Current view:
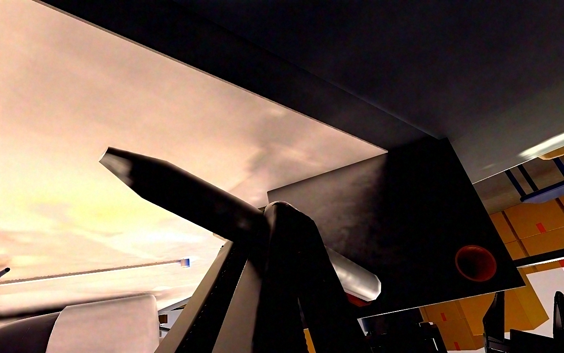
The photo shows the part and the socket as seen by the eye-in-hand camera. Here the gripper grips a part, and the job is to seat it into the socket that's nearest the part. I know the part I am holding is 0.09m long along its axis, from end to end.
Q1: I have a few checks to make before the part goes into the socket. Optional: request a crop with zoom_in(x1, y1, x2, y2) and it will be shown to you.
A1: zoom_in(330, 220, 440, 330)
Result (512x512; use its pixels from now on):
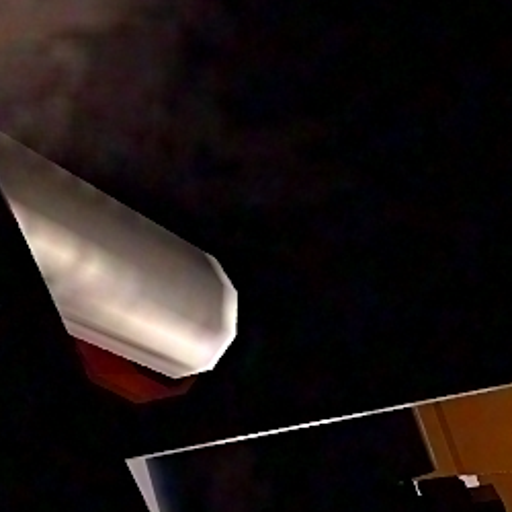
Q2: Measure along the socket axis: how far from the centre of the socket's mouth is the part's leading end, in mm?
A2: Can't tell exactly when looking along the axis: roughly 0 to 6 mm. A side view would settle it.
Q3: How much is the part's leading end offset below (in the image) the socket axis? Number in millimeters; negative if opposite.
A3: -0.4
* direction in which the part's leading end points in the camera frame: [0.66, 0.47, 0.59]
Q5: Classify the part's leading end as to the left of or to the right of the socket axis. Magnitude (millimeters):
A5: right, 3.5 mm
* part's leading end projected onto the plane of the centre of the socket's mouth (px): (183, 312)
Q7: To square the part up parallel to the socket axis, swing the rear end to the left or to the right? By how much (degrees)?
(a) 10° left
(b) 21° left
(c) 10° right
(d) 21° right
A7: d
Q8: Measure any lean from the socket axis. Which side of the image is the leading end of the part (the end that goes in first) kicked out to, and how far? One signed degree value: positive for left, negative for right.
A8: -21°
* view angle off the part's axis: 30°
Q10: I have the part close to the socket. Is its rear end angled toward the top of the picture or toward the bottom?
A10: Top
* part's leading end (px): (178, 310)
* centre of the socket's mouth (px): (137, 318)
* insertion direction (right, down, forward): [0.35, 0.37, 0.86]
